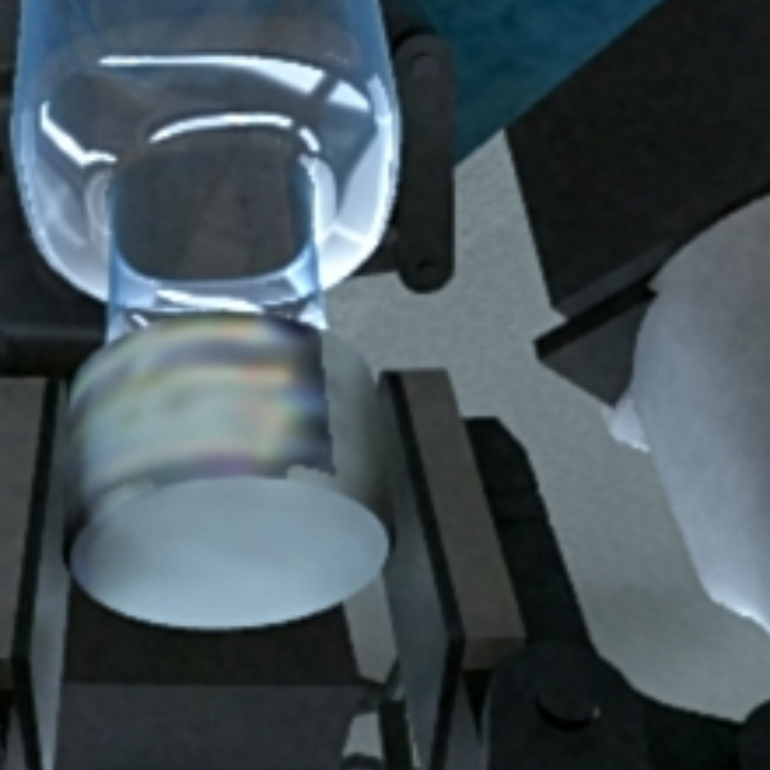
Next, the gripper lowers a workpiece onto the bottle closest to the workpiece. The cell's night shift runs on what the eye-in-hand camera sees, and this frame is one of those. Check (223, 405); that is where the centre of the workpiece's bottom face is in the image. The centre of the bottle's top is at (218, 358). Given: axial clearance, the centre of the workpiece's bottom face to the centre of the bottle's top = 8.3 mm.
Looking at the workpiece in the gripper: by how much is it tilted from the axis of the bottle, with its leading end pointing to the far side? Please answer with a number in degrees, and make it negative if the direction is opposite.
-1
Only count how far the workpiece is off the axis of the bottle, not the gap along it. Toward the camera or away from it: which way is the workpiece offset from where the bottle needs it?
Toward
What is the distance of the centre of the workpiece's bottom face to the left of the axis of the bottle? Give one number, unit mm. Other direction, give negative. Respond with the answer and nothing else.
-0.3
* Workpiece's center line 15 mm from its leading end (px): (230, 531)
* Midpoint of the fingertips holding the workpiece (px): (225, 474)
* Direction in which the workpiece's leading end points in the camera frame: [-0.07, -0.75, 0.65]
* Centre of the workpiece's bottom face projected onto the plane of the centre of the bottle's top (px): (220, 343)
